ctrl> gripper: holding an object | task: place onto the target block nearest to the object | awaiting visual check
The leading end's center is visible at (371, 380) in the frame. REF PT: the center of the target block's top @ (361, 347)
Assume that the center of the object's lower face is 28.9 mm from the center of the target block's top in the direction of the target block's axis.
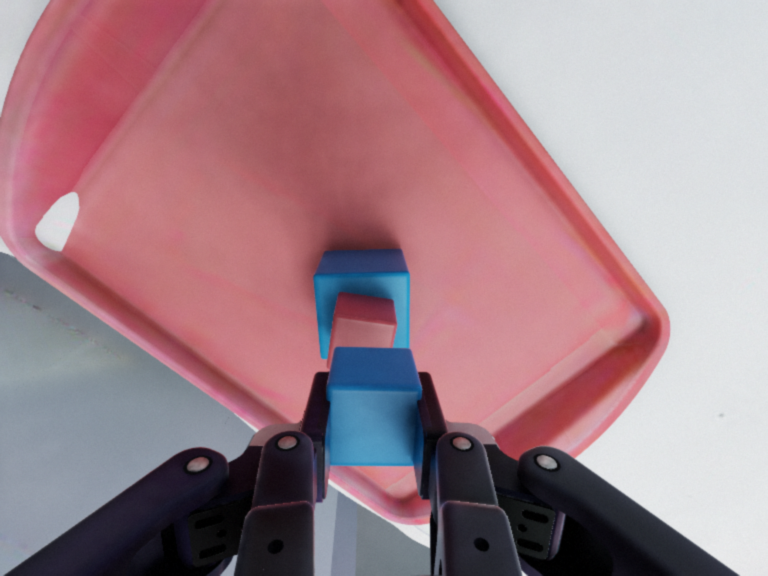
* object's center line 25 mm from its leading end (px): (372, 420)
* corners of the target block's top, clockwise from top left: (333, 314), (398, 323), (386, 377), (325, 370)
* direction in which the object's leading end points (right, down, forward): [-0.04, -0.27, 0.96]
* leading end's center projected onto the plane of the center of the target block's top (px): (371, 343)

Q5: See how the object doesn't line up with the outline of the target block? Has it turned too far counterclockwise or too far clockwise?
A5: counterclockwise

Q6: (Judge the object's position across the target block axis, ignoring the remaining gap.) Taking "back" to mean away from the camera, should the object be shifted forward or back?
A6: back

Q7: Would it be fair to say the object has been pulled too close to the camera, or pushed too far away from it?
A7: pulled

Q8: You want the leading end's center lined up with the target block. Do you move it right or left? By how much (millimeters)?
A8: left, 4.7 mm

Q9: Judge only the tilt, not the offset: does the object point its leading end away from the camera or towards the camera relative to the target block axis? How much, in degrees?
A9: away, 5 degrees

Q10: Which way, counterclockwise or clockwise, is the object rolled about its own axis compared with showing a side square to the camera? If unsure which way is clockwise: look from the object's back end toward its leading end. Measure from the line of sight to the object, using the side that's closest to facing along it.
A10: clockwise
